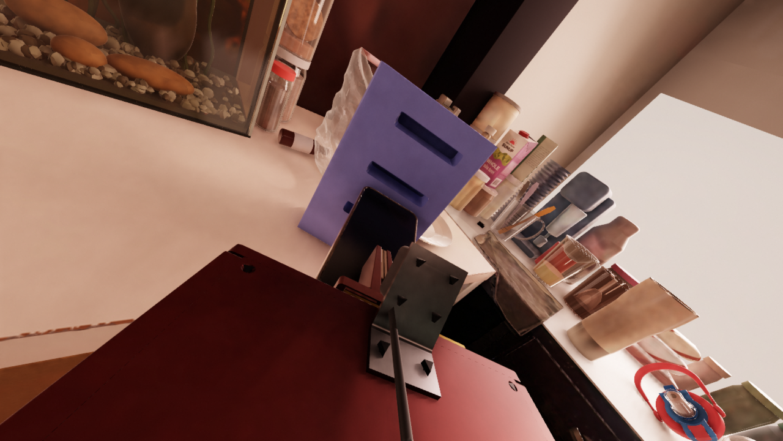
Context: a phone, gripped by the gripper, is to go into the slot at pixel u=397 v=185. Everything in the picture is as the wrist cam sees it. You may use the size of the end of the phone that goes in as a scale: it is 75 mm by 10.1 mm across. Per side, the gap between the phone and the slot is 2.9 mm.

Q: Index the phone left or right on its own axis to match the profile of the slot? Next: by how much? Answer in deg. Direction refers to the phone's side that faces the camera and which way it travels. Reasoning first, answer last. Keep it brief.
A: Across its leading end, its midline runs from (367, 188) to (412, 215)
Matched to the slot, that would run from (367, 188) to (412, 215)
So it's rolled about 0°
So: 0 deg

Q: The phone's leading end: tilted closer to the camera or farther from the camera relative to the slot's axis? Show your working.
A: If it were straight, the phone would be seen about 25° from end-on
It's seen about 31° from end-on
Its tail end leans 31 - 25 = 6° farther from the camera, so its leading end points closer to the camera
So: closer

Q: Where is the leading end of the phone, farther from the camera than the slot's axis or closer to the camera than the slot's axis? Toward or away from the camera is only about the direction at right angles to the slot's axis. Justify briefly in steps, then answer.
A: Leading end at (390, 202), slot at (397, 185)
Gap along the axis ≈ 4.0 mm
Pushed straight in, it lands at (391, 200)
Its miss has a component of 16.9 px farther from the camera
Scale that way ≈ 0.78 px/mm
Offset = 16.9 / 0.78 = 21.7 mm
So: farther

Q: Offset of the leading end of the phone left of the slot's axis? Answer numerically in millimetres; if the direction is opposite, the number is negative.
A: 1.6

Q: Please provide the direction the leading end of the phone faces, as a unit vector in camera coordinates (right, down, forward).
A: [0.14, -0.56, 0.82]

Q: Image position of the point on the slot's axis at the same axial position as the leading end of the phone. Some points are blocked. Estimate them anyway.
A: (397, 186)
